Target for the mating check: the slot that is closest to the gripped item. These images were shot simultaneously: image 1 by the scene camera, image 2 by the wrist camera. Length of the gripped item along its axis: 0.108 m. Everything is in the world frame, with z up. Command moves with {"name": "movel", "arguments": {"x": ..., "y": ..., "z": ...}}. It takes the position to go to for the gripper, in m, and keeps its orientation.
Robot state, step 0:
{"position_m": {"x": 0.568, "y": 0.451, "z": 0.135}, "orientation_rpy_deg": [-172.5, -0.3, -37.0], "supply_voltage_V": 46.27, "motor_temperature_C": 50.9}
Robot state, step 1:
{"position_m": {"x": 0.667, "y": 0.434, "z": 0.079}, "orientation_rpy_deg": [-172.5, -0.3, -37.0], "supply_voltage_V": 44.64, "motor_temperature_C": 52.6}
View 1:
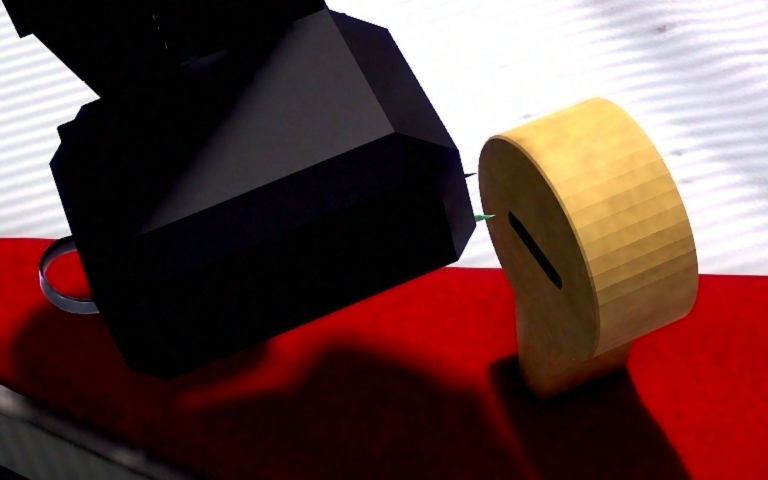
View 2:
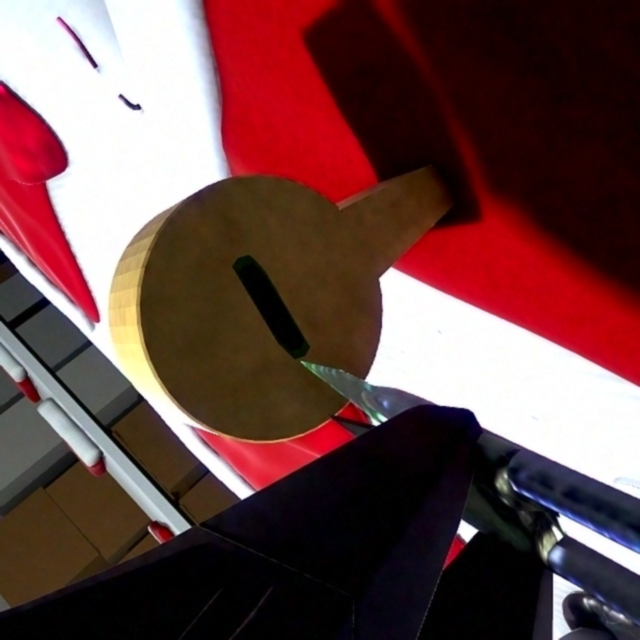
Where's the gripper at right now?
{"x": 0.667, "y": 0.434, "z": 0.079}

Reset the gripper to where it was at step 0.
{"name": "movel", "arguments": {"x": 0.568, "y": 0.451, "z": 0.135}}

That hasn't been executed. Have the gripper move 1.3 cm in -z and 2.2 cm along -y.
{"name": "movel", "arguments": {"x": 0.667, "y": 0.412, "z": 0.066}}

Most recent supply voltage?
44.64 V
